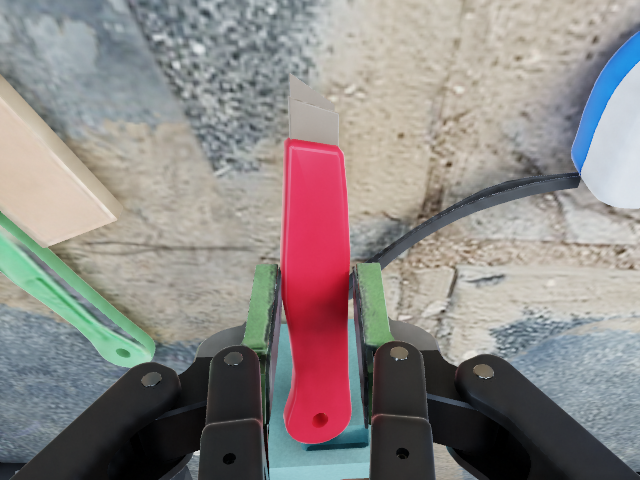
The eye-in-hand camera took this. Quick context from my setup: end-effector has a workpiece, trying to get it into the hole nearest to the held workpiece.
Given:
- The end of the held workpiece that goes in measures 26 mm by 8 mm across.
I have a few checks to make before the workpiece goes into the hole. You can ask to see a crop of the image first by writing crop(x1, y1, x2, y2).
crop(170, 160, 490, 480)
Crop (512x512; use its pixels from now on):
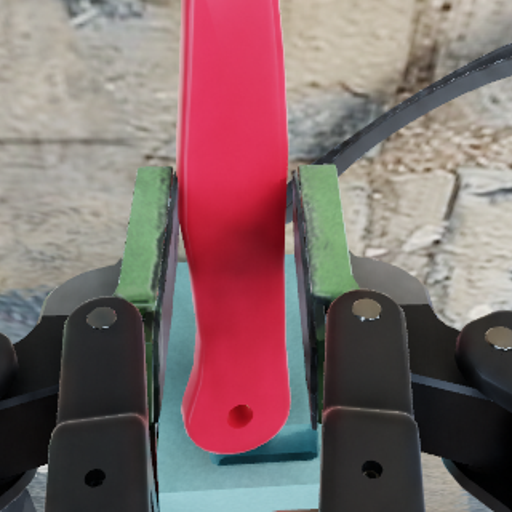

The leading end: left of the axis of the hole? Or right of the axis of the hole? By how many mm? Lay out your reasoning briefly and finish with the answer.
Leading end at [236, 443], hole at [264, 444]
Gap along the axis ≈ 2.9 mm
Pushed straight in, it lands at [238, 448]
Its miss has a component of 26.3 px left
Scale that way ≈ 4.02 px/mm
Offset = 26.3 / 4.02 = 6.5 mm
Answer: left, 6.5 mm

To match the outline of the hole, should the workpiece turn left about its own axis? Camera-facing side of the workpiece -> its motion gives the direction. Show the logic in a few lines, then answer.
Across its leading end, its midline runs from [213, 448] to [260, 438]
Matched to the hole, that would run from [212, 443] to [260, 443]
So it's rolled about 13° right
Answer: yes

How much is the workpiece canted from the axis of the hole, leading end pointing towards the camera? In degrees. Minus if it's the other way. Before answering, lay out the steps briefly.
Leading end at [236, 443]
50 mm back along its center line: [232, 286]
If it were straight, that would be at [210, 333]
The difference has a component of 45.2 px farther from the camera
At about 4.02 px/mm, that's 45.2 / 4.02 = 11.2 mm
Its tail end leans asin(11.2 / 50) = 13° that way, so its leading end points closer to the camera
Answer: +13

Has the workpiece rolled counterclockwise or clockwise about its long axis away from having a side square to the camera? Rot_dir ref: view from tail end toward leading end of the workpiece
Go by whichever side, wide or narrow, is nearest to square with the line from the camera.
counterclockwise

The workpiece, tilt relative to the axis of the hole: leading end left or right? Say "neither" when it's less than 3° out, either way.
left

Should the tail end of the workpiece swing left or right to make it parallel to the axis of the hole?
left

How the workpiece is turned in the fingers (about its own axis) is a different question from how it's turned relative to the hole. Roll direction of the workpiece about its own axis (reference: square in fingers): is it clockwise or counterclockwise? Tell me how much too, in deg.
counterclockwise, 13°

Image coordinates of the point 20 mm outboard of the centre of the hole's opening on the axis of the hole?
[257, 405]

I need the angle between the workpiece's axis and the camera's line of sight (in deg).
39°

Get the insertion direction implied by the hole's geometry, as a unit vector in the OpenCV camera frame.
[0.10, 0.72, 0.68]

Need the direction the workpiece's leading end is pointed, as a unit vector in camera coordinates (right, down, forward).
[0.02, 0.87, 0.49]
